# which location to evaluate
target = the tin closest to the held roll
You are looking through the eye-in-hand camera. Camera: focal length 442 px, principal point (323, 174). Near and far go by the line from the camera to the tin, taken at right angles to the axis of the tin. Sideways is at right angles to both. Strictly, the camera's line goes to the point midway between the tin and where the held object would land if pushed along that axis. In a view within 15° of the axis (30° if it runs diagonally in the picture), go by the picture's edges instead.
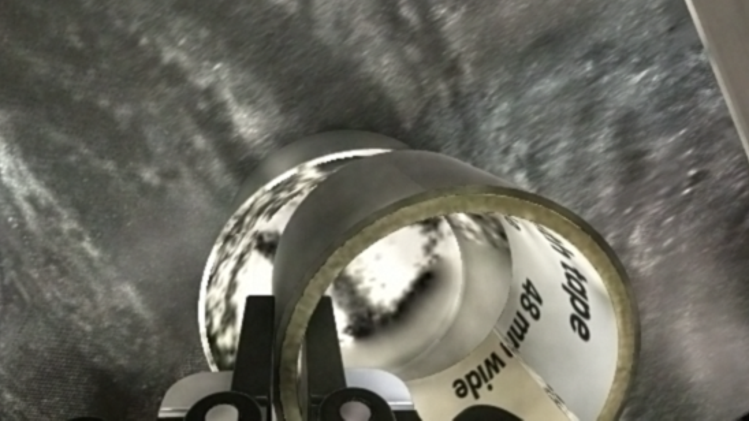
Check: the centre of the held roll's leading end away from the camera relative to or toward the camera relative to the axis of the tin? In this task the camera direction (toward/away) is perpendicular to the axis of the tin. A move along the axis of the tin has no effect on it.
toward
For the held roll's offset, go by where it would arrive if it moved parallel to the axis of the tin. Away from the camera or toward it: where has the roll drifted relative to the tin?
Toward it
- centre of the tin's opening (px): (367, 312)
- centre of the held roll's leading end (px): (403, 278)
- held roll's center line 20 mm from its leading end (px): (422, 308)
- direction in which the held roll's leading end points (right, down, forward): [-0.10, -0.20, 0.98]
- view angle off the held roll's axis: 29°
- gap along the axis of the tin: 7.4 mm
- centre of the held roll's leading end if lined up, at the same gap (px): (371, 323)
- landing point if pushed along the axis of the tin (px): (397, 269)
